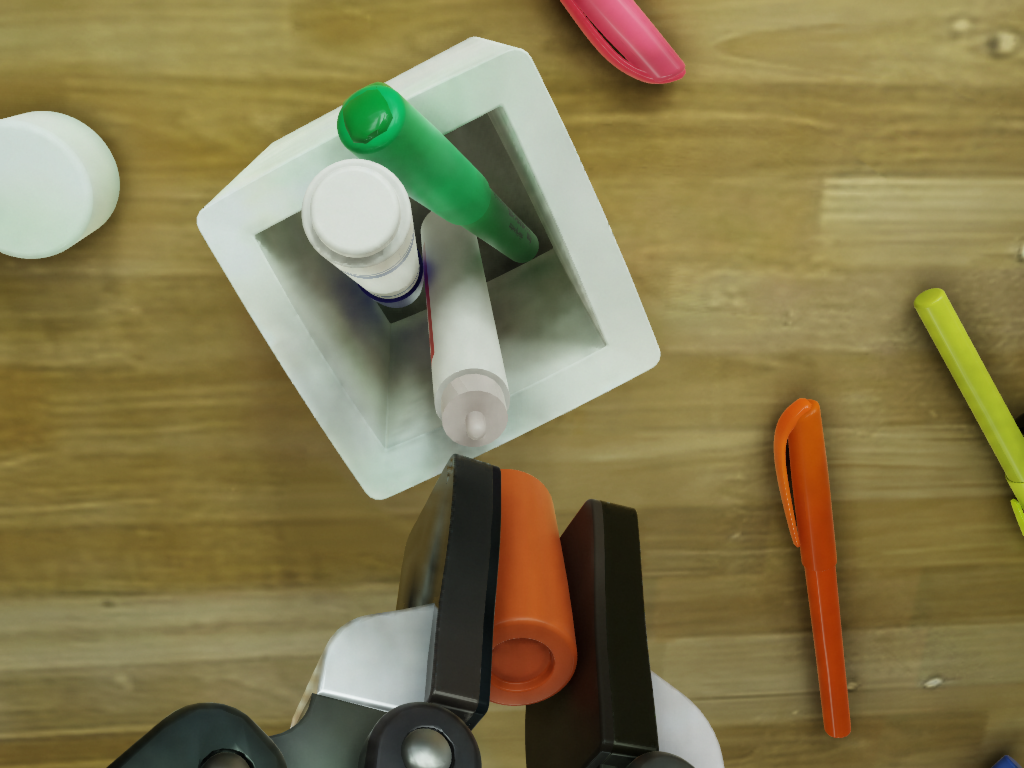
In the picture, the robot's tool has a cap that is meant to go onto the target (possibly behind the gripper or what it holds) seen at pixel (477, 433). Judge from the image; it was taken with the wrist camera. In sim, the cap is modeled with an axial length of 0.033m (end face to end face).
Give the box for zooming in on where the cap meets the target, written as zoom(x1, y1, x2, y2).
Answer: zoom(370, 380, 690, 700)
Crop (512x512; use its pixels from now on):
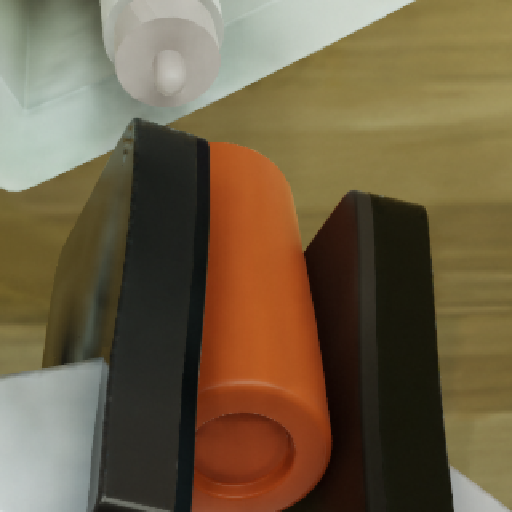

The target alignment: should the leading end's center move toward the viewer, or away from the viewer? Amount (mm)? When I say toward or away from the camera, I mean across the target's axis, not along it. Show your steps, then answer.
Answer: Leading end at [211, 209], target at [171, 85]
Gap along the axis ≈ 23.6 mm
Pushed straight on, it lands at [192, 106]
Its miss has a component of 24.3 px away from the viewer
Scale that way ≈ 8.17 px/mm
Offset = 24.3 / 8.17 = 3.0 mm
So: 3.0 mm toward

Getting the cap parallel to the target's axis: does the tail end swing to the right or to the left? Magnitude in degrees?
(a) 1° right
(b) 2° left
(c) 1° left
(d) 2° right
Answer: d

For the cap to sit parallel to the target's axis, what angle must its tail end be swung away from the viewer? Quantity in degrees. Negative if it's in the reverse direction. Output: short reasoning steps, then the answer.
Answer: If it were straight, the cap would be seen about 30° from end-on
It's seen about 35° from end-on
Its tail end leans 35 - 30 = 5° away from the viewer, so its leading end points toward the viewer
So: -5

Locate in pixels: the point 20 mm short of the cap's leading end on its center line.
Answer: [226, 346]

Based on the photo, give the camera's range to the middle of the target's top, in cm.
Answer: 16.6 cm

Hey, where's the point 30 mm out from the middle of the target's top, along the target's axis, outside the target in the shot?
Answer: [192, 220]

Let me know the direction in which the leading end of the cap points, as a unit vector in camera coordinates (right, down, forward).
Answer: [-0.07, -0.46, 0.88]
